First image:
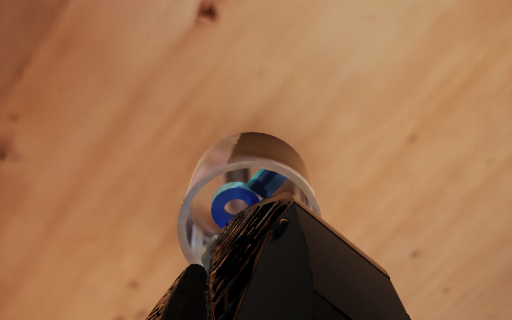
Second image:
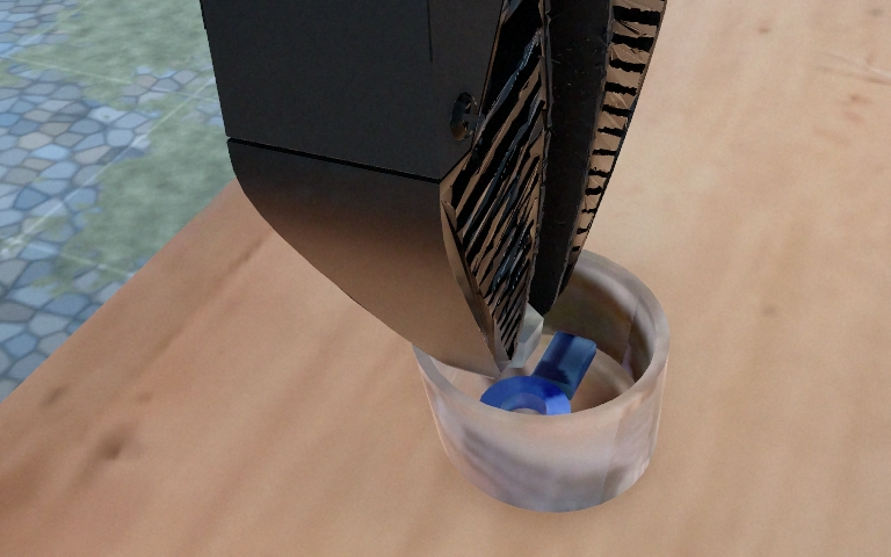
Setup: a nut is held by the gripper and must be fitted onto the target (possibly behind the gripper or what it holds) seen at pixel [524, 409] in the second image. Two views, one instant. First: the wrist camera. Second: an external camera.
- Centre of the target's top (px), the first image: (236, 210)
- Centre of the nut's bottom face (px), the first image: (222, 253)
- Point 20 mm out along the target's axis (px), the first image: (239, 245)
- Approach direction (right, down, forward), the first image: [-0.07, -0.42, 0.91]
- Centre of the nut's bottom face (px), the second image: (498, 341)
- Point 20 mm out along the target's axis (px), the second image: (524, 324)
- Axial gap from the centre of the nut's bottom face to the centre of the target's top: 20 mm
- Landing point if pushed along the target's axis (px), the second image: (499, 426)
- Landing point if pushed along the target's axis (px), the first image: (220, 217)
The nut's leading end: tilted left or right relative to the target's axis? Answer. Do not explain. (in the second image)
Left
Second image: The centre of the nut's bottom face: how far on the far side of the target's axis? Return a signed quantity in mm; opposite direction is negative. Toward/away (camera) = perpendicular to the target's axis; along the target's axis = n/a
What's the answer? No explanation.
-4
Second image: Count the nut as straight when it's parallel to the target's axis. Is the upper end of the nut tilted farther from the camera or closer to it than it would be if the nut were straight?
farther
